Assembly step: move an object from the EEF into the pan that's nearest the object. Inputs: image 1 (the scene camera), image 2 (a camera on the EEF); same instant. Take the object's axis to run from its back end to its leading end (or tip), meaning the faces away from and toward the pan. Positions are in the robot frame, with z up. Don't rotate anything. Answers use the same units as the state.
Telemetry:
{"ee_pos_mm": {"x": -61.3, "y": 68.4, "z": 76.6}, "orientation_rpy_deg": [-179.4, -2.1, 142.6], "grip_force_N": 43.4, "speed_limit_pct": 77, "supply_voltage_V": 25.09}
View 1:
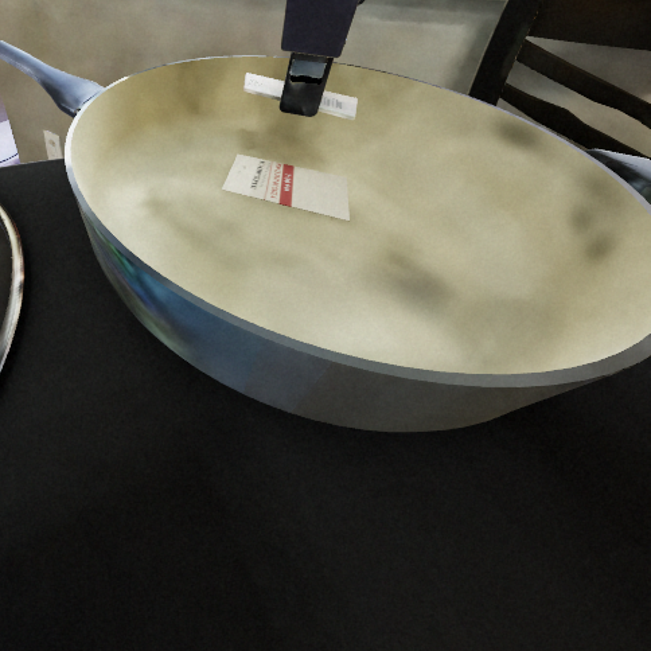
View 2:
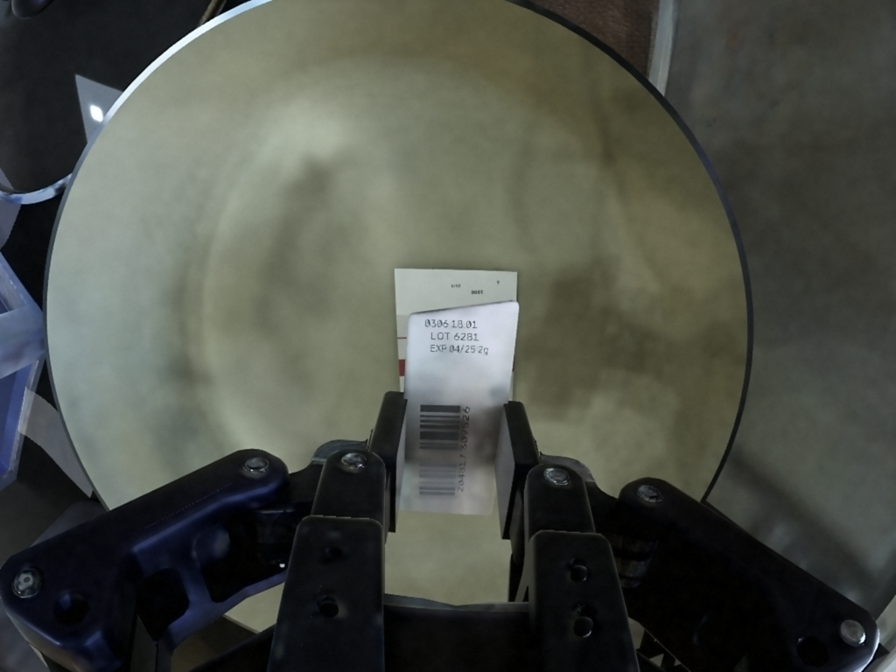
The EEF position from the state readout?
{"x": -61.3, "y": 68.4, "z": 76.6}
